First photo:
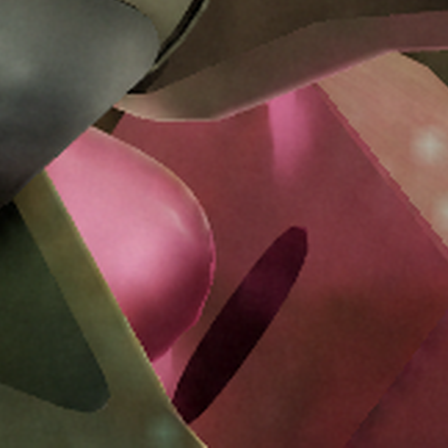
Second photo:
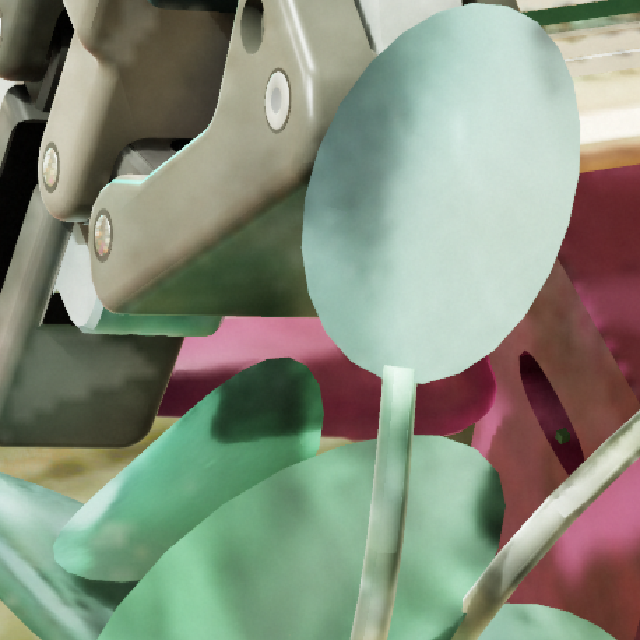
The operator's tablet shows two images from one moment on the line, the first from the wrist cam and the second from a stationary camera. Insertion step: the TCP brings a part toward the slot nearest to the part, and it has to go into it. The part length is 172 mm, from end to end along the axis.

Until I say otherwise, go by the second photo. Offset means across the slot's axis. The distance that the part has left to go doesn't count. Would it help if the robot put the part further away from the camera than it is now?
Yes
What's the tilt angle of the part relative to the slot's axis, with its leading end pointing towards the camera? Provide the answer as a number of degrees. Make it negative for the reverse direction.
1
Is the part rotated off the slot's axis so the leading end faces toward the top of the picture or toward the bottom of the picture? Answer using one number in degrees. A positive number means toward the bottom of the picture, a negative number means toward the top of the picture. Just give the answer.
7
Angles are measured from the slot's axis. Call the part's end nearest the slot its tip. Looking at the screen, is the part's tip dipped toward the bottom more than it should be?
Yes
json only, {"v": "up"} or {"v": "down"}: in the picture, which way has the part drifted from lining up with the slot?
{"v": "up"}
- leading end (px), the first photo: [187, 329]
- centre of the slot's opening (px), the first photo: [238, 326]
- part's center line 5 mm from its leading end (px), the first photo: [142, 303]
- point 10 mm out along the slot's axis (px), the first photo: [146, 282]
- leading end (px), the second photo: [494, 371]
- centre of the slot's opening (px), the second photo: [551, 417]
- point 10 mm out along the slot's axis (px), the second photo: [480, 429]
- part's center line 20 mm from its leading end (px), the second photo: [344, 376]
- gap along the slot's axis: 8.8 mm
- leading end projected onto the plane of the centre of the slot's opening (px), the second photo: [557, 361]
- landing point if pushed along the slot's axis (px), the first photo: [273, 370]
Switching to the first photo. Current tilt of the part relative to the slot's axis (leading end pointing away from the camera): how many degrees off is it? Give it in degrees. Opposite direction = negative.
6
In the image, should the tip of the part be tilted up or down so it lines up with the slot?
up
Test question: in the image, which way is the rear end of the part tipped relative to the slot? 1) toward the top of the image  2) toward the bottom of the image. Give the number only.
1
